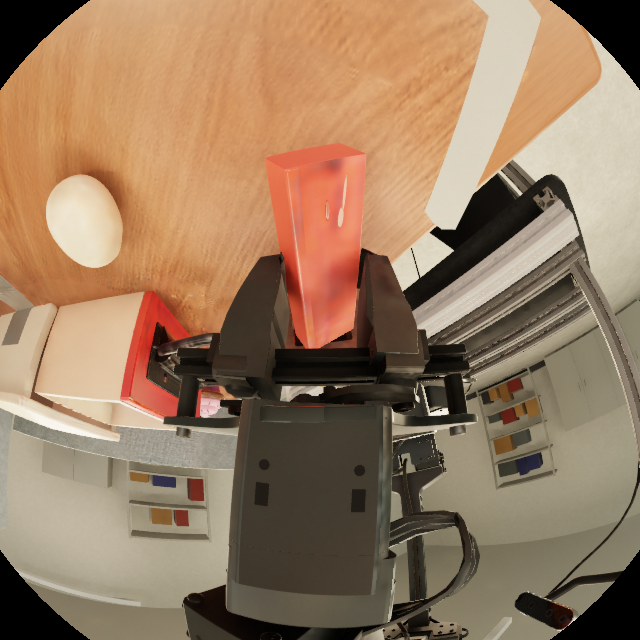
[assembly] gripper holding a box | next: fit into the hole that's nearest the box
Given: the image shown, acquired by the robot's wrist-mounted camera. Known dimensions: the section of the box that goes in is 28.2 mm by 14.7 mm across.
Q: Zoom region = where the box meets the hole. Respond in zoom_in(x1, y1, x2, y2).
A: zoom_in(210, 160, 470, 420)
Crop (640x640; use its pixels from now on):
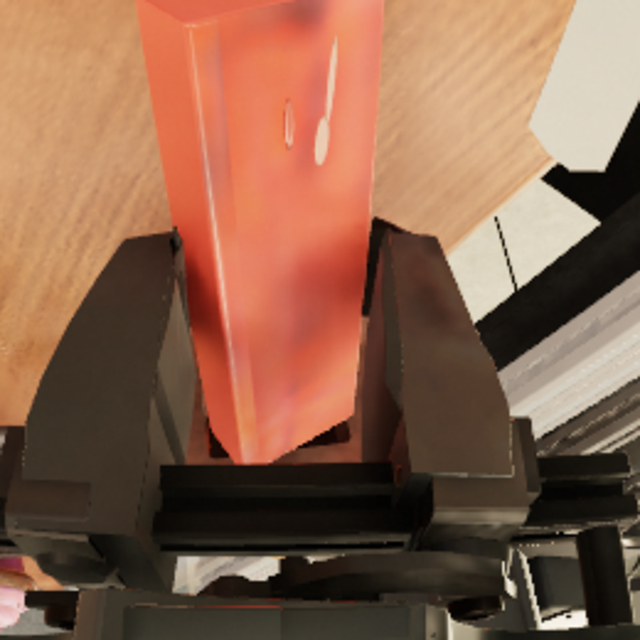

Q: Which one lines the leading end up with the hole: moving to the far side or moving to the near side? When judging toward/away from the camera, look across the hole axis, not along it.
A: Far side

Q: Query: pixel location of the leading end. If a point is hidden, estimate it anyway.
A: (282, 423)

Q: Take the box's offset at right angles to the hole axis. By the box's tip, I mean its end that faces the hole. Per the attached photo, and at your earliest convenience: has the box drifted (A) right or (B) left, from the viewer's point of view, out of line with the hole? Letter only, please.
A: A

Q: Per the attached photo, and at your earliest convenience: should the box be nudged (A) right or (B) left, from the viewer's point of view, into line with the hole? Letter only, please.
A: B

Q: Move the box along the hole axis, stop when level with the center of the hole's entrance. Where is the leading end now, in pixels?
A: (282, 426)

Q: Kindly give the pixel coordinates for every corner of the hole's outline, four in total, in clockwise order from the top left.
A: (201, 390), (337, 373), (351, 441), (208, 459)

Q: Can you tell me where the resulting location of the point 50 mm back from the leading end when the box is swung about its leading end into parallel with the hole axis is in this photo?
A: (286, 267)

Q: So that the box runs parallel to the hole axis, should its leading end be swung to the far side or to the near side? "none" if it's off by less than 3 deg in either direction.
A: Far side

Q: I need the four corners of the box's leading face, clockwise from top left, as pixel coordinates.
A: (209, 428), (316, 373), (354, 417), (244, 478)

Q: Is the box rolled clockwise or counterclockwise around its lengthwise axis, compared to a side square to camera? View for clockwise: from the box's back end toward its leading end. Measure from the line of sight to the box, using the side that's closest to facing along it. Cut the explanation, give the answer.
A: Counterclockwise

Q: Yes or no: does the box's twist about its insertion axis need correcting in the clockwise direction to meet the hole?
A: Yes

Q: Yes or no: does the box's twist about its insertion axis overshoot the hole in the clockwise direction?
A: No

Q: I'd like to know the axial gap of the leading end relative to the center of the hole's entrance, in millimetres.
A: 1 mm

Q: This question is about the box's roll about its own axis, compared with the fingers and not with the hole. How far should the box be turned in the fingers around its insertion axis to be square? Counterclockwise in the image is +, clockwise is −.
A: -32°

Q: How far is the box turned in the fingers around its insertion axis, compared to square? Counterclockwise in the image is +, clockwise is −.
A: 32°

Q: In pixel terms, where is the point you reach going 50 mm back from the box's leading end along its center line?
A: (284, 241)
